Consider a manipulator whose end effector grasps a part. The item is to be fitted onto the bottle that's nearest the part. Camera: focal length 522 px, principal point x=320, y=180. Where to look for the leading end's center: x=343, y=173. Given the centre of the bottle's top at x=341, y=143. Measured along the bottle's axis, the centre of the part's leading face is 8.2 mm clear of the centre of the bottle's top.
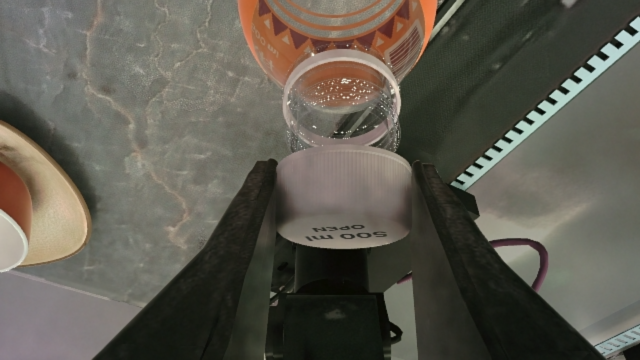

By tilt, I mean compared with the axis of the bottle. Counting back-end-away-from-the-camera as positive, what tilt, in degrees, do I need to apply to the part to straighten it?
-22 degrees

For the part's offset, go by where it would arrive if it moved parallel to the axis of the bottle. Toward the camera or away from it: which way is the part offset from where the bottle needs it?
Away

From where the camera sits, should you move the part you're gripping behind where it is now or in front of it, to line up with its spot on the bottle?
In front

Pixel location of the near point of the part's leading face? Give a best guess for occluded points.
x=341, y=143

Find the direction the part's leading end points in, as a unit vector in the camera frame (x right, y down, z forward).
[0.01, -0.93, 0.37]

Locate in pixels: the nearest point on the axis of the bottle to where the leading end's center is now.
x=342, y=167

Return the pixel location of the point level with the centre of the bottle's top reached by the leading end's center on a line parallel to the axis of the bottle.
x=342, y=148
